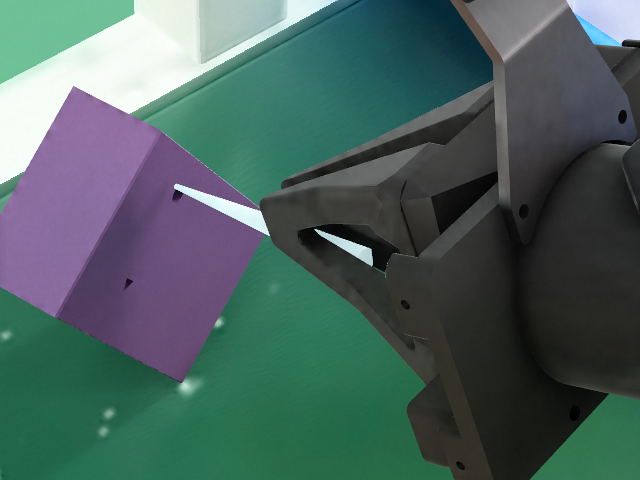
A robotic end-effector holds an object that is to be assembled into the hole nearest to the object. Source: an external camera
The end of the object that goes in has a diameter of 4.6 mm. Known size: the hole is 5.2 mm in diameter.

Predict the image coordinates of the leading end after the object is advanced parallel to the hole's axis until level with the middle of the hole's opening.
[167, 181]
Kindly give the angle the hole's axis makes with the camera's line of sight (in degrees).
63
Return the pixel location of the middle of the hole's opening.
[178, 194]
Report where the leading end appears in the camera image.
[175, 186]
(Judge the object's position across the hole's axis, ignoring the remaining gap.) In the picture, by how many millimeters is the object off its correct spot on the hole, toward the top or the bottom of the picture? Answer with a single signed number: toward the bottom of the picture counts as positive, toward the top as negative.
-2 mm
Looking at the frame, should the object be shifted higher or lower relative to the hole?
Lower
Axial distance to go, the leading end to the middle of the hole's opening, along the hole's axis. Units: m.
0.003 m
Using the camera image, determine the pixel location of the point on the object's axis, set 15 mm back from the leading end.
[217, 203]
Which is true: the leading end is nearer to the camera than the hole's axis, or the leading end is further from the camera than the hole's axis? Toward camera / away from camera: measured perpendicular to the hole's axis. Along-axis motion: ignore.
Nearer
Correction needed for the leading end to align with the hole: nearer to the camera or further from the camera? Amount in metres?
0.009 m further
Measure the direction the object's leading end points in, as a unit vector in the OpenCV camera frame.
[-0.78, -0.32, 0.54]
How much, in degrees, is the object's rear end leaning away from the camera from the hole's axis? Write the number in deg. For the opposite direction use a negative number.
-9
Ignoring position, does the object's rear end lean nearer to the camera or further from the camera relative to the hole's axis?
Nearer
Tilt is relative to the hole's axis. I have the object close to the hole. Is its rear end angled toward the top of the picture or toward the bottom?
Top
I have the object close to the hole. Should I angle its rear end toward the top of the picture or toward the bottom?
Bottom
